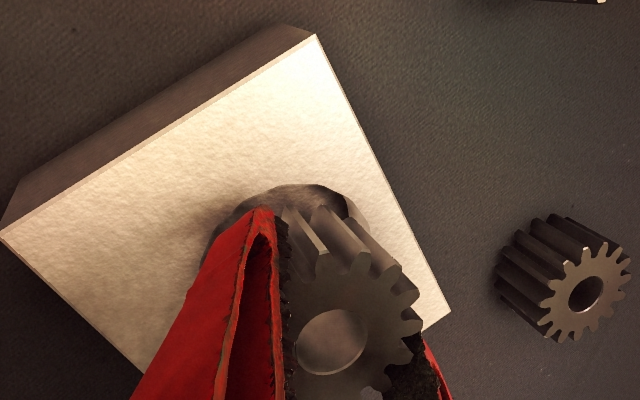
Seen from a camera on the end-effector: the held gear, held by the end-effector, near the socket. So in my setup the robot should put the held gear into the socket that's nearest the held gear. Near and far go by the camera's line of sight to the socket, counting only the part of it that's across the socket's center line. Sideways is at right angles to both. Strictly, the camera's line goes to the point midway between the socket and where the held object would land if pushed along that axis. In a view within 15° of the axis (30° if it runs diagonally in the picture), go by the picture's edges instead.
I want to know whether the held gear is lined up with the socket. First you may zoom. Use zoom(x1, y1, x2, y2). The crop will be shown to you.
zoom(140, 40, 500, 400)
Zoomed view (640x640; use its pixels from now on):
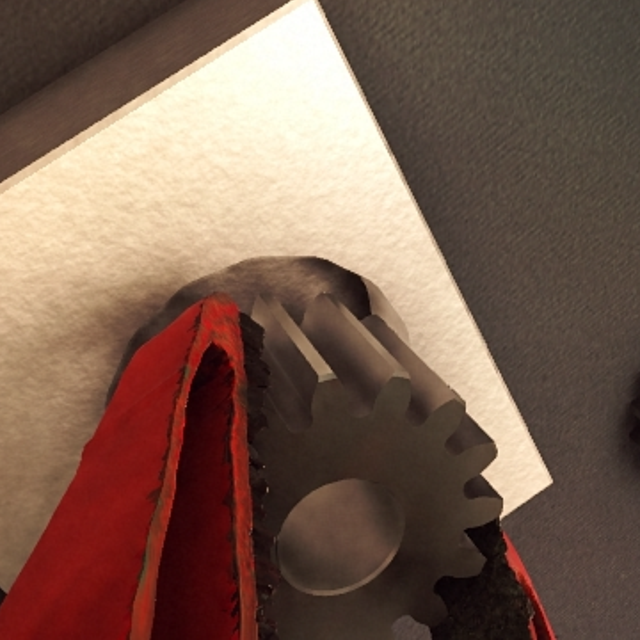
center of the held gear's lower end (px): [279, 431]
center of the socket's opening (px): [268, 405]
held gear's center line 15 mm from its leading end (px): [313, 489]
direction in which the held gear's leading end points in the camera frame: [-0.32, -0.34, 0.88]
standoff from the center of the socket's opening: 3 mm
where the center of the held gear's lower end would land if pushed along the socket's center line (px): [274, 421]
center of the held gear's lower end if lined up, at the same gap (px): [273, 414]
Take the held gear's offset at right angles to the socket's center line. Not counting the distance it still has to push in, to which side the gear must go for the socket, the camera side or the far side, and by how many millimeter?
To the camera side, 3 mm.
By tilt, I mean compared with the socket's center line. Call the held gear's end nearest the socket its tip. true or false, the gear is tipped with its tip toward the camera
false
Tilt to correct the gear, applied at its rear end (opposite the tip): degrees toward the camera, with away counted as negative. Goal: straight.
-3°
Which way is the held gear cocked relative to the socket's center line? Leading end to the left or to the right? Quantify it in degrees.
0 deg
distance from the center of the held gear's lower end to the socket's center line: 3 mm
